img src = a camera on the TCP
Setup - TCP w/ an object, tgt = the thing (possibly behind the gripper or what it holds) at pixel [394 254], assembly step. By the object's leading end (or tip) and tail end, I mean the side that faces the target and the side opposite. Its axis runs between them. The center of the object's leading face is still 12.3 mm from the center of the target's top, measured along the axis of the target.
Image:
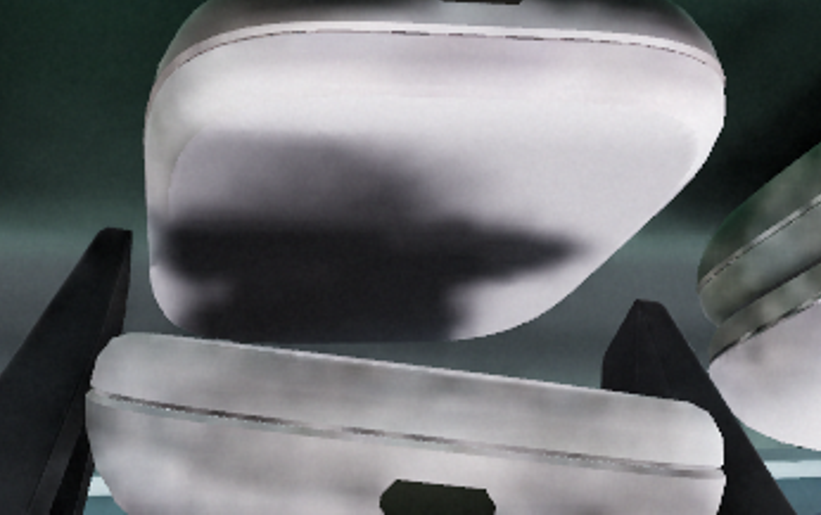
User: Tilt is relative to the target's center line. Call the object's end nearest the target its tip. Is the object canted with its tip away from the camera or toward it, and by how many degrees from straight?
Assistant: Tip toward the camera, 12°
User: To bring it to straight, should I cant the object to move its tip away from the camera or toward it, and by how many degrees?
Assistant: Tip away from the camera, 12°
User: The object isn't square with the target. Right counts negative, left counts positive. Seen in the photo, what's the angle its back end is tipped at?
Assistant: 9°
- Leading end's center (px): [374, 361]
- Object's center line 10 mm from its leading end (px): [362, 454]
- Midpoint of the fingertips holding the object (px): [380, 295]
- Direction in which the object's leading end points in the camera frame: [0.12, -0.96, 0.25]
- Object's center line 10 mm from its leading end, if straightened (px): [376, 454]
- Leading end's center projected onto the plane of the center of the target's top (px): [370, 255]
